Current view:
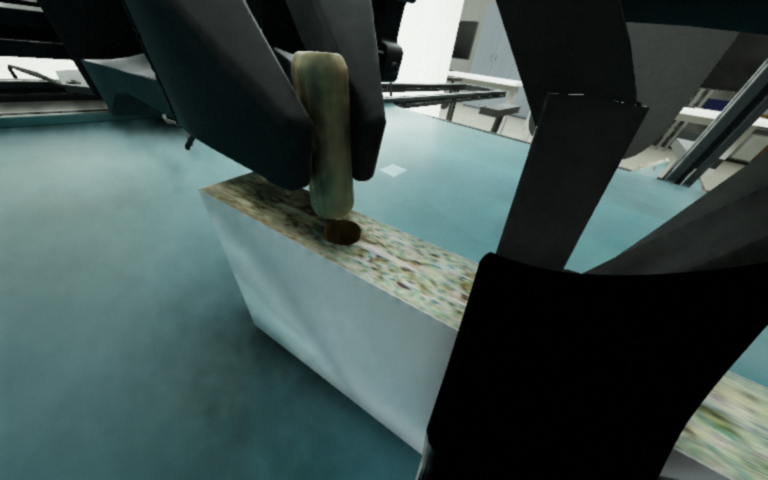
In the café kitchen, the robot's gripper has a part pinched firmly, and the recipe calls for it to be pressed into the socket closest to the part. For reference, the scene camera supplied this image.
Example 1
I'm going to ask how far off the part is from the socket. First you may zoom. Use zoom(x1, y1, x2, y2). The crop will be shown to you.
zoom(170, 40, 440, 310)
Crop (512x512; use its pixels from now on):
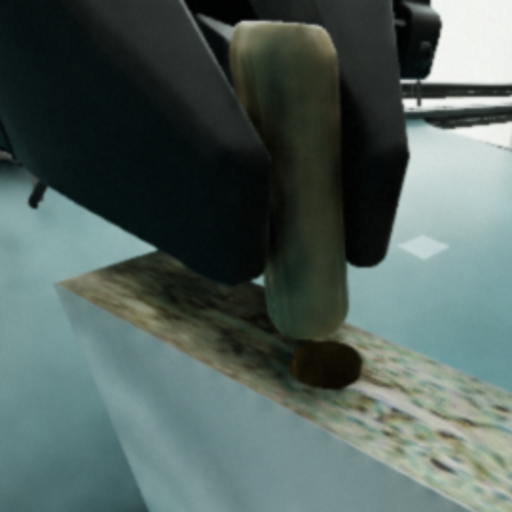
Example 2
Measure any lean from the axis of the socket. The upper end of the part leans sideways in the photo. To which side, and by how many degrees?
Left, 3°
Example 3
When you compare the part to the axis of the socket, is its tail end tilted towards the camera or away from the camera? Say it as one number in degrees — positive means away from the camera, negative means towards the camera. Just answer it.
5
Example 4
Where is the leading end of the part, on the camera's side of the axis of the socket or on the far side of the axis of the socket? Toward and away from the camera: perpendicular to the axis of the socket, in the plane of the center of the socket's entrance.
Far side
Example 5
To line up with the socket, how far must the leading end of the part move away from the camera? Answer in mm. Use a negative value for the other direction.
-3
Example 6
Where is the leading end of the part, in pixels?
[311, 327]
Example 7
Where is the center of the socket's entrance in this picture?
[326, 363]
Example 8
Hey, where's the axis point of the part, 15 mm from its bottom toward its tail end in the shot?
[295, 169]
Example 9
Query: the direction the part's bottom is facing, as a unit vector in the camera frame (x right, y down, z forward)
[-0.03, 0.83, 0.56]
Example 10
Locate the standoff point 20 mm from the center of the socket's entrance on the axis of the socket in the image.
[325, 152]
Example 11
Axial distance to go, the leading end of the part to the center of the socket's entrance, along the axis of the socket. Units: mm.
3 mm
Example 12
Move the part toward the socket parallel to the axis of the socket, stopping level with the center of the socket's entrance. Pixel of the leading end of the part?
[311, 348]
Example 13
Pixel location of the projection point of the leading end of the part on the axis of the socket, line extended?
[326, 342]
